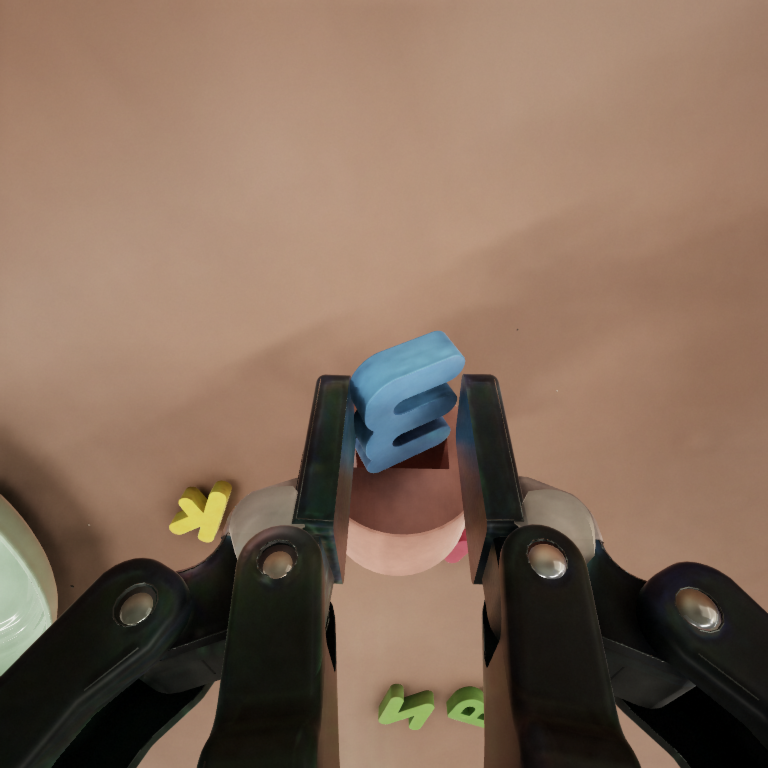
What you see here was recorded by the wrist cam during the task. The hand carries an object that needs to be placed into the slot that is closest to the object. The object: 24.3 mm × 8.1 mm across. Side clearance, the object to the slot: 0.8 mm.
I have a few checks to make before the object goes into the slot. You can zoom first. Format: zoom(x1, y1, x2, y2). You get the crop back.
zoom(290, 350, 470, 530)
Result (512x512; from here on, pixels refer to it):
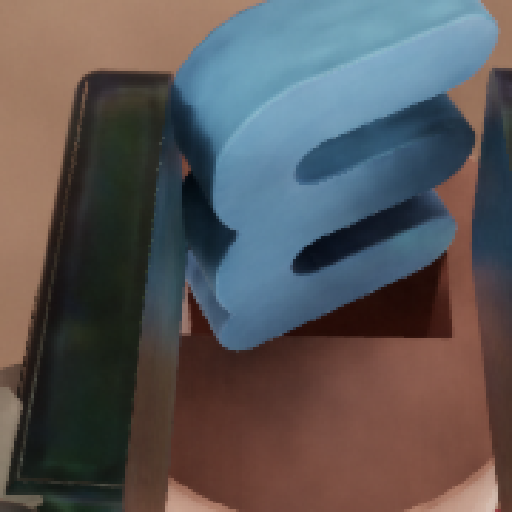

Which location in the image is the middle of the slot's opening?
(314, 290)

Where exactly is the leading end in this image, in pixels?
(316, 276)

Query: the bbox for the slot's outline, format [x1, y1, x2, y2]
[176, 243, 453, 339]

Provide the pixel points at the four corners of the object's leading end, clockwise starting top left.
(193, 287), (394, 200), (438, 265), (231, 359)

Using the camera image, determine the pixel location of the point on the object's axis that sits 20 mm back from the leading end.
(326, 152)

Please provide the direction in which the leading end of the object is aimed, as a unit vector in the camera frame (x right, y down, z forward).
[-0.01, 0.61, 0.79]

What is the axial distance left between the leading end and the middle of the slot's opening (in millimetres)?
3.8

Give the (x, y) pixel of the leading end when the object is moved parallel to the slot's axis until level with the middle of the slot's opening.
(315, 295)

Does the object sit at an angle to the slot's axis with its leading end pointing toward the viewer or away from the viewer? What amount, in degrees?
1° toward

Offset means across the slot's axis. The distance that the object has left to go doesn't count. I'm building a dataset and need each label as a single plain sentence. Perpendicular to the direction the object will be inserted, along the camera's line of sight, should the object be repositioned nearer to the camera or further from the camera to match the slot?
It should be repositioned further from the camera.

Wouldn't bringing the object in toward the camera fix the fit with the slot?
No

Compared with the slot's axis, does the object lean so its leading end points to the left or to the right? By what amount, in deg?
0°

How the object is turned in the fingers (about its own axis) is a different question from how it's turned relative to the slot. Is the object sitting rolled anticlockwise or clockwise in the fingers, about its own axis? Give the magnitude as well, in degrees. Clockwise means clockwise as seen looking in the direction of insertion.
27° anticlockwise

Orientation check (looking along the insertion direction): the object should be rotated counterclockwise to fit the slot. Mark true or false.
False

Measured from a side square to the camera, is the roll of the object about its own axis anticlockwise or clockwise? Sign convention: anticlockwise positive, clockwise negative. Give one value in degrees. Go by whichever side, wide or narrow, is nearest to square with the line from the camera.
32

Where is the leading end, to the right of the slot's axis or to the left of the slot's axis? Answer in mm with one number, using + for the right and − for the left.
0.1
